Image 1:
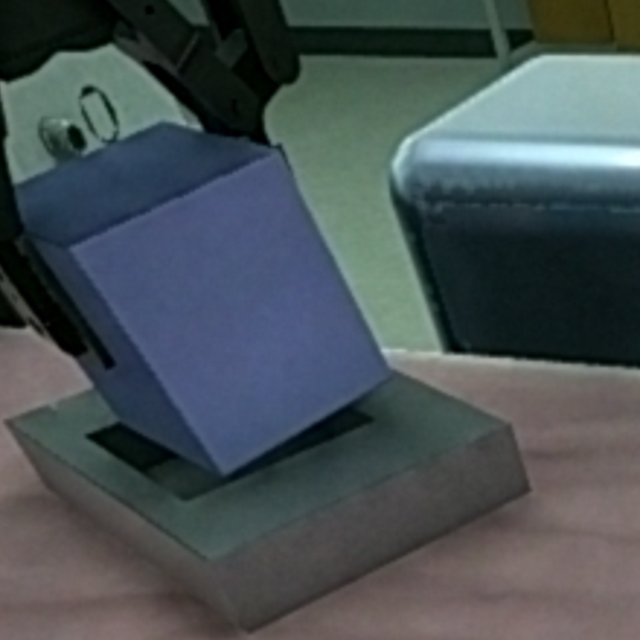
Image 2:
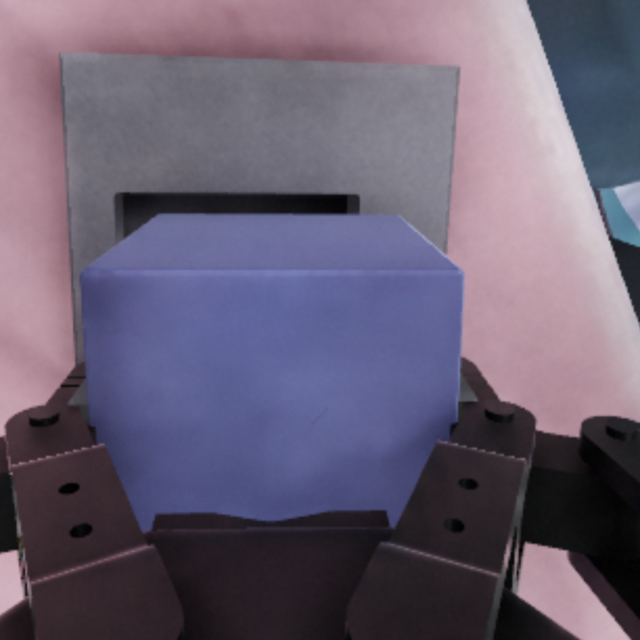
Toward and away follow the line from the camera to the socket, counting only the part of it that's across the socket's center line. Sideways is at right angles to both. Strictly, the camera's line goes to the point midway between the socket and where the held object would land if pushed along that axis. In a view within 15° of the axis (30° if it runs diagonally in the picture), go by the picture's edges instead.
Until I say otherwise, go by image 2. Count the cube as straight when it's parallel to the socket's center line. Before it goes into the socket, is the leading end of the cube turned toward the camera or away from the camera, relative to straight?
away
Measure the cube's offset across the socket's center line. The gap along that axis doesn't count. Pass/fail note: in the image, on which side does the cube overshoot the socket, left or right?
Right
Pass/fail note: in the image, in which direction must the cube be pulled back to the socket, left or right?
Left
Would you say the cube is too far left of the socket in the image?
No
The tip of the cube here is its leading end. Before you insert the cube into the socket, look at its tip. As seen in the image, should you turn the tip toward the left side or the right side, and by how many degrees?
The left side, 6 degrees
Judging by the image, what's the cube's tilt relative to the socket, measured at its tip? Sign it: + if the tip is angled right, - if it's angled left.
6°
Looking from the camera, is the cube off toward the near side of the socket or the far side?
Far side
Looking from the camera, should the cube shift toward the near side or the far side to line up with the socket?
Near side
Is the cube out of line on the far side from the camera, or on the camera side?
On the far side from the camera, 6.3 mm.
